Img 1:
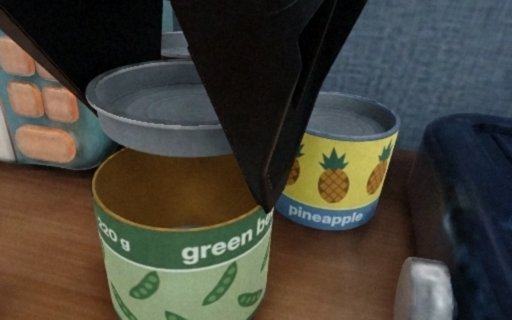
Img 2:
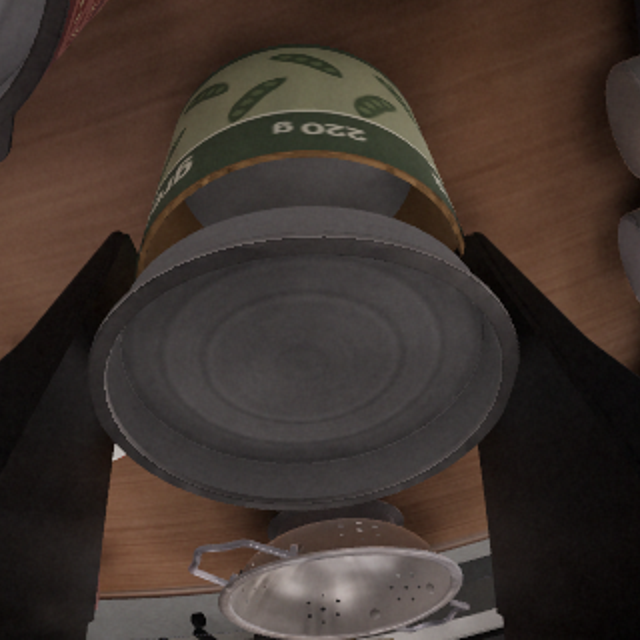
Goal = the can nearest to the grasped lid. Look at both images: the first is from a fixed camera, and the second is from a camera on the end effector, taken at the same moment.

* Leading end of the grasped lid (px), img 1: (193, 115)
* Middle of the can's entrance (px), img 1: (187, 172)
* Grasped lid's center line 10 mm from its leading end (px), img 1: (192, 87)
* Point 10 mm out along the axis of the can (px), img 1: (186, 147)
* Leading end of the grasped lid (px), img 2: (303, 355)
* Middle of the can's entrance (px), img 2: (304, 296)
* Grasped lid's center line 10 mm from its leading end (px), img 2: (306, 403)
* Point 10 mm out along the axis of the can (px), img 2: (307, 334)
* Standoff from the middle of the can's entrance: 20 mm
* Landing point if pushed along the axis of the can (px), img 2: (298, 276)
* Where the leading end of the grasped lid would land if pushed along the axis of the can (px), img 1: (194, 166)
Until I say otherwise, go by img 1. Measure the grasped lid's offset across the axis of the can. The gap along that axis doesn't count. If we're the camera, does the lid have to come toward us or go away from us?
toward us
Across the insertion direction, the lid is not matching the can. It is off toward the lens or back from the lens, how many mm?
Back from the lens, 5 mm.
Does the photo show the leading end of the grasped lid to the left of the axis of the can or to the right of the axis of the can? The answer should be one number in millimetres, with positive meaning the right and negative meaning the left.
2
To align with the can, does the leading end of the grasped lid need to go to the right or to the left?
Left
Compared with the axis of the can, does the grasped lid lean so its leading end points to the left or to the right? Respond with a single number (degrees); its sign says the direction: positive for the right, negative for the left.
0
